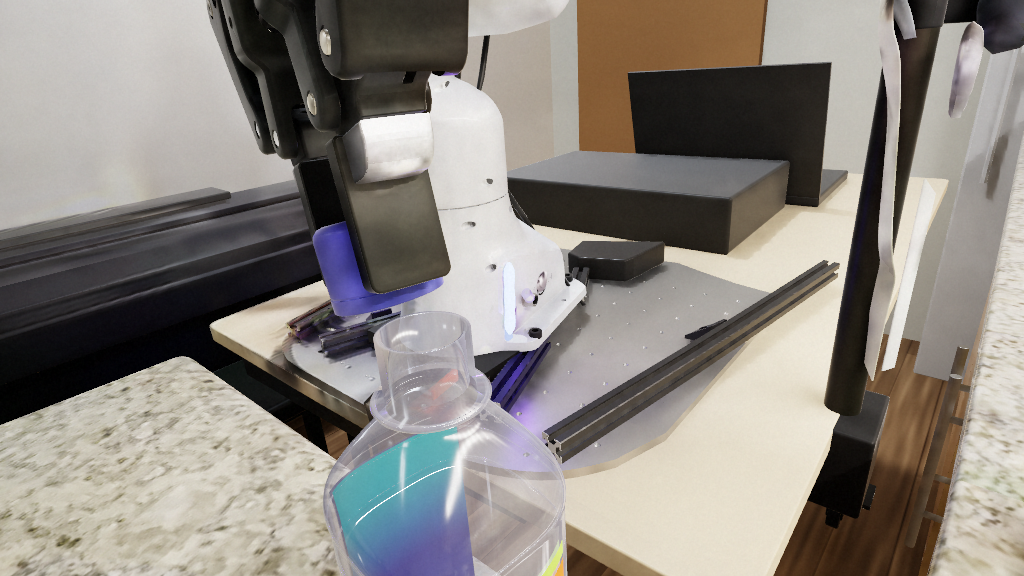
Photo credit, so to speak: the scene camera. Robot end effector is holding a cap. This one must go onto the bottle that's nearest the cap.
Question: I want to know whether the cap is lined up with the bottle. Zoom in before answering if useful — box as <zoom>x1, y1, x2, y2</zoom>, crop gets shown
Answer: <zoom>310, 190, 560, 440</zoom>
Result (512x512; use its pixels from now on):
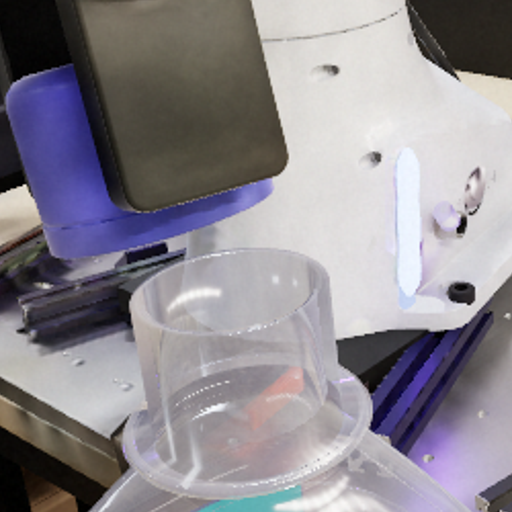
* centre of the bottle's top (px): (230,289)
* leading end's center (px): (165,220)
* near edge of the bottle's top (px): (240,336)
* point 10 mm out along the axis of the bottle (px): (220,217)
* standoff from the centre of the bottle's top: 5 mm
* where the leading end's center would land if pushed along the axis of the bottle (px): (170,252)

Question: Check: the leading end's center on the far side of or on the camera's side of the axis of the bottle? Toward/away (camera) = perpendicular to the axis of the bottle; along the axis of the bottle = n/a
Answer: far side

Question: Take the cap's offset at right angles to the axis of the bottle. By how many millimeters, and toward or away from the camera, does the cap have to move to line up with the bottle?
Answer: 15 mm toward the camera.

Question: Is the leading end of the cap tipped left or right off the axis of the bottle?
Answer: right

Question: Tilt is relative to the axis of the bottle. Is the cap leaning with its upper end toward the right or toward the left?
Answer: Its upper end is leaning toward the left.

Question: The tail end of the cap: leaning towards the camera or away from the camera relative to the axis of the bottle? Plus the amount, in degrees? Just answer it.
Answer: away, 13°

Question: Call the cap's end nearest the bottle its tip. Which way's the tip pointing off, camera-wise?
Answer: Toward the camera.

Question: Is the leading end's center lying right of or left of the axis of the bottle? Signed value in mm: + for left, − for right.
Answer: +7

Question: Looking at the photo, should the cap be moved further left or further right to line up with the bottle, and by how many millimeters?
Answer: Further right, 7 mm
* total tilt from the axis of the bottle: 15°
